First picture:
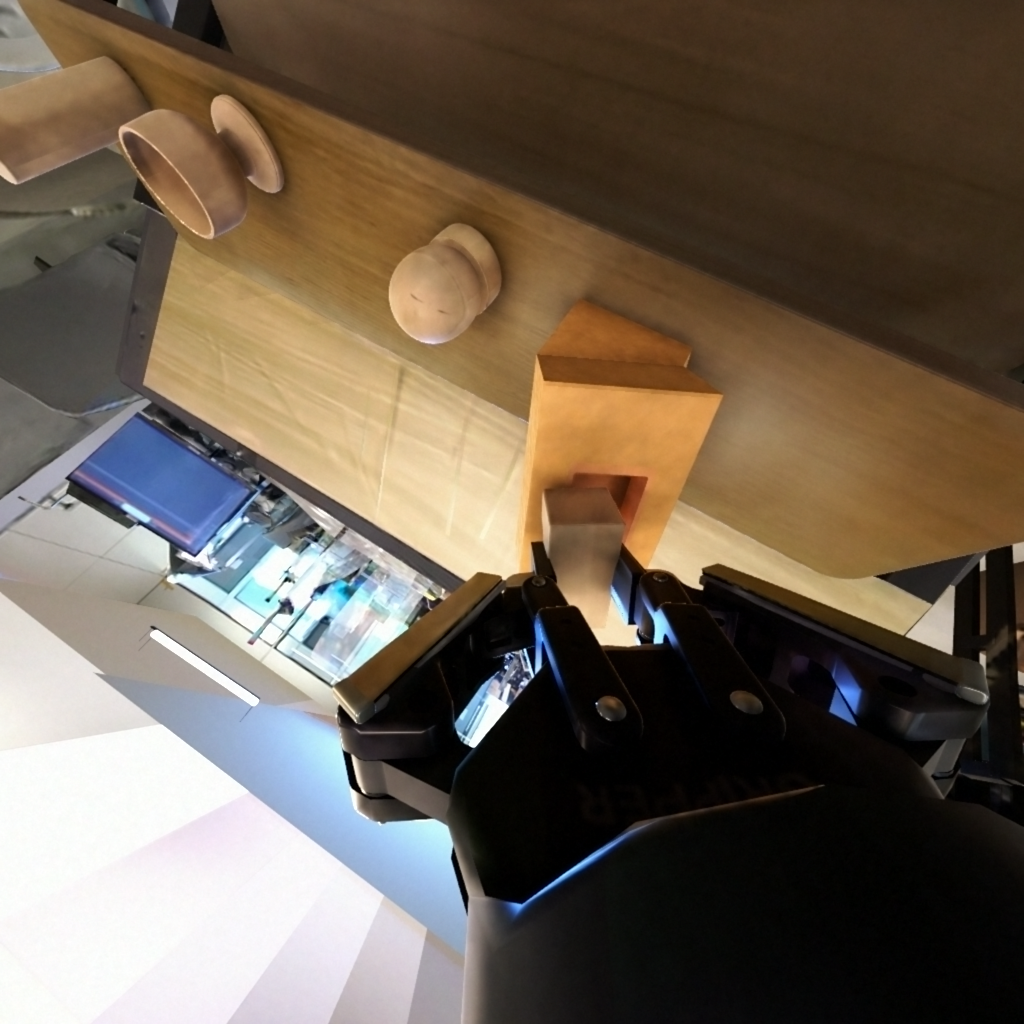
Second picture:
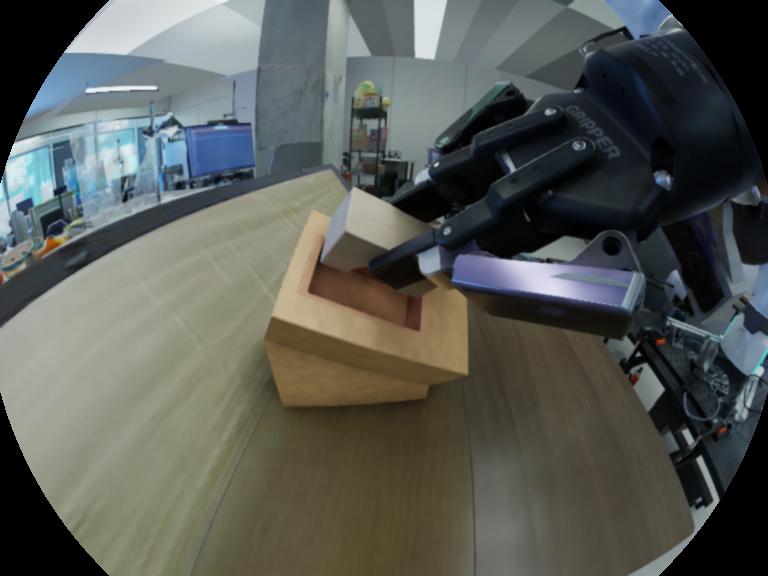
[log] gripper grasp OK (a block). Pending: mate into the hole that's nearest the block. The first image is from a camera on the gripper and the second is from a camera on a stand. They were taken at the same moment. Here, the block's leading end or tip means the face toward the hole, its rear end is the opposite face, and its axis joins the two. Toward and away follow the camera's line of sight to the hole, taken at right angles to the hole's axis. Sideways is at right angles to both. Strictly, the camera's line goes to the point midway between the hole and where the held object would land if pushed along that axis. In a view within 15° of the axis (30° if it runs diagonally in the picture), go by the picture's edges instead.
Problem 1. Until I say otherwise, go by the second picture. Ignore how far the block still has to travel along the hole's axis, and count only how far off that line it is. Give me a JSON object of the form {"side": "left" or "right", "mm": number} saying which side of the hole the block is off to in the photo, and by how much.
{"side": "left", "mm": 8.9}

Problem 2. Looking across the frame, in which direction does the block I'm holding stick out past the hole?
To the left.

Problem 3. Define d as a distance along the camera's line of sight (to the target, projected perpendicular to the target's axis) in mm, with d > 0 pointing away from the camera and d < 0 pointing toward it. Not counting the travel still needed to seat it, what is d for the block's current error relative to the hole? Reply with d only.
10.4

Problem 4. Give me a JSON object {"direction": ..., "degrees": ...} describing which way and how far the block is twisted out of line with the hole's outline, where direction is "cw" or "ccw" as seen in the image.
{"direction": "ccw", "degrees": 5}

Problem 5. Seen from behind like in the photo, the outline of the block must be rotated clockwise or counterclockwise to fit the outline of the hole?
clockwise

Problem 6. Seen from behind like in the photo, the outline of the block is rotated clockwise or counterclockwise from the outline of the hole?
counterclockwise

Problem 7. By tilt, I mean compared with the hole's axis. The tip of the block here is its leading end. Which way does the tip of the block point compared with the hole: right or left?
Left

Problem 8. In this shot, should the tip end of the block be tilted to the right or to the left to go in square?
It should be tilted to the right.
